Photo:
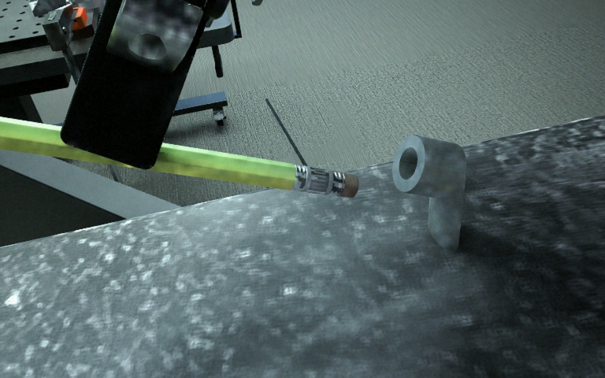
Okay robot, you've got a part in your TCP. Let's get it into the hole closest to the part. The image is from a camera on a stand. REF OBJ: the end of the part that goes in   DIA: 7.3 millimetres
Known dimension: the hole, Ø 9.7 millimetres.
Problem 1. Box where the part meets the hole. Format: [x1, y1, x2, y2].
[210, 60, 450, 300]
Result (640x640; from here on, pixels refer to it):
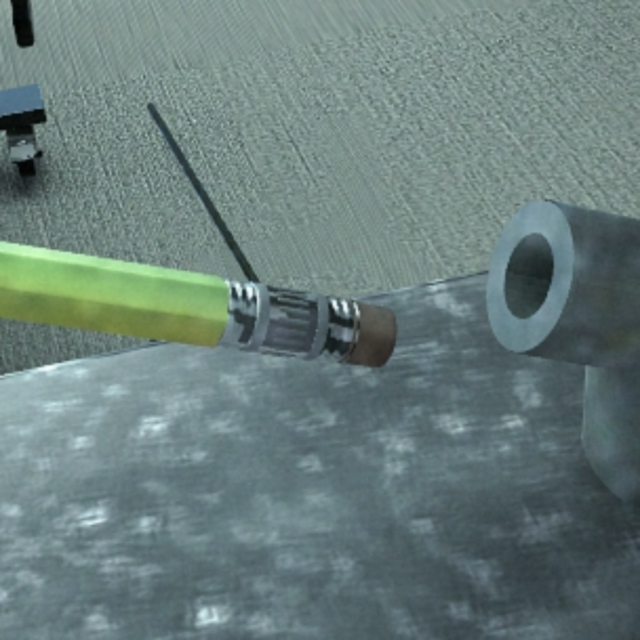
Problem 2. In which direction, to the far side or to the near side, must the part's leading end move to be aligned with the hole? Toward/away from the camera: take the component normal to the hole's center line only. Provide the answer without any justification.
Near side
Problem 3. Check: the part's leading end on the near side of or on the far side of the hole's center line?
Far side
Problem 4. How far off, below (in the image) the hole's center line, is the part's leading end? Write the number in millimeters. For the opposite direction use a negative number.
+9.4
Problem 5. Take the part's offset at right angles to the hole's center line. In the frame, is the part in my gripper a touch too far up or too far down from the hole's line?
down
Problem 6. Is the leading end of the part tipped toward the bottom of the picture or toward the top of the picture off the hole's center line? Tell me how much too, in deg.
0.9 deg up
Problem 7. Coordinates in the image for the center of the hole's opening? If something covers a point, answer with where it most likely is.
[528, 276]
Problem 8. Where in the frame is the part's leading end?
[384, 337]
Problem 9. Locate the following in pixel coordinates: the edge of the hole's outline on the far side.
[505, 273]
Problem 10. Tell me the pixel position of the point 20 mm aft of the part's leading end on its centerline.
[211, 311]
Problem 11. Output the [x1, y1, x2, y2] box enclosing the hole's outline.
[504, 232, 553, 319]
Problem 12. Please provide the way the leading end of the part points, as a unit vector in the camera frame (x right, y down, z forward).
[0.93, 0.13, 0.35]
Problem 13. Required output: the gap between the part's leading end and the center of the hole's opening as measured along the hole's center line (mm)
15.5
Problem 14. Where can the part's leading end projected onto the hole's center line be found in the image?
[405, 252]
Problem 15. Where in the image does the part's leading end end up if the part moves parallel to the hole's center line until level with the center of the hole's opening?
[507, 357]
